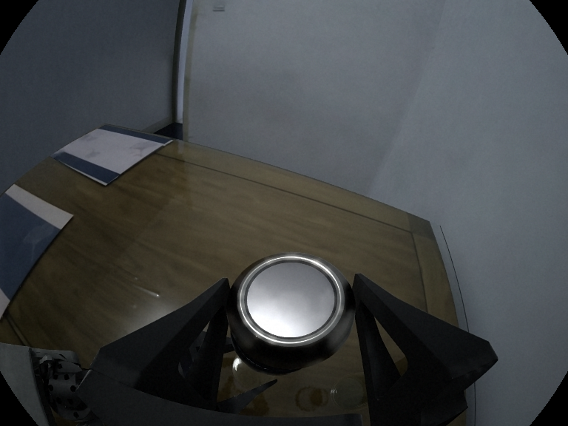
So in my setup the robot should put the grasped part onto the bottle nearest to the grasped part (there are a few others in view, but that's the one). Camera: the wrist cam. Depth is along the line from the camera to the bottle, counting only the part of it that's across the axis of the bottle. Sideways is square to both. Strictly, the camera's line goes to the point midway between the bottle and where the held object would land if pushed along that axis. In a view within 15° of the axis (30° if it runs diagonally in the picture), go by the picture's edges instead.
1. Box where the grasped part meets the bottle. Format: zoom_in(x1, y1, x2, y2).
zoom_in(220, 220, 410, 410)
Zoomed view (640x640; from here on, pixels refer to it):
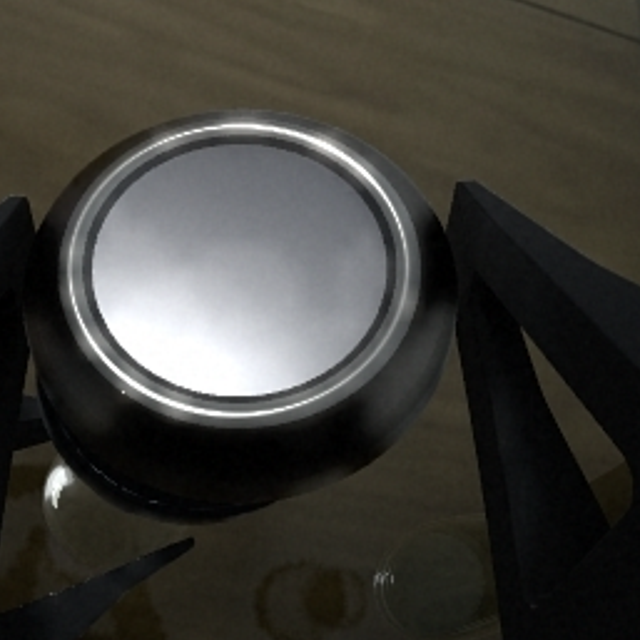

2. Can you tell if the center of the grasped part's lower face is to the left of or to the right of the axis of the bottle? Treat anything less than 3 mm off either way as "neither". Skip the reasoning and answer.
neither

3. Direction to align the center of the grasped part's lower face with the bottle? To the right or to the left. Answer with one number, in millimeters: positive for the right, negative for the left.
-0.5

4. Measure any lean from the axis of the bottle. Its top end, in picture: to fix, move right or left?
right

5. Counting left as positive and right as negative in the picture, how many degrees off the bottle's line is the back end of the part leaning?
13°
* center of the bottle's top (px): (198, 363)
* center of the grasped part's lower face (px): (240, 297)
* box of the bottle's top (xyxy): [36, 227, 352, 517]
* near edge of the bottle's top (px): (117, 497)
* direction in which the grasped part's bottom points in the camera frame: [0.03, 0.78, 0.63]
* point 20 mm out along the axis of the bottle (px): (220, 324)
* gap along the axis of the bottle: 31.3 mm
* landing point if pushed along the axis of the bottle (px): (201, 363)
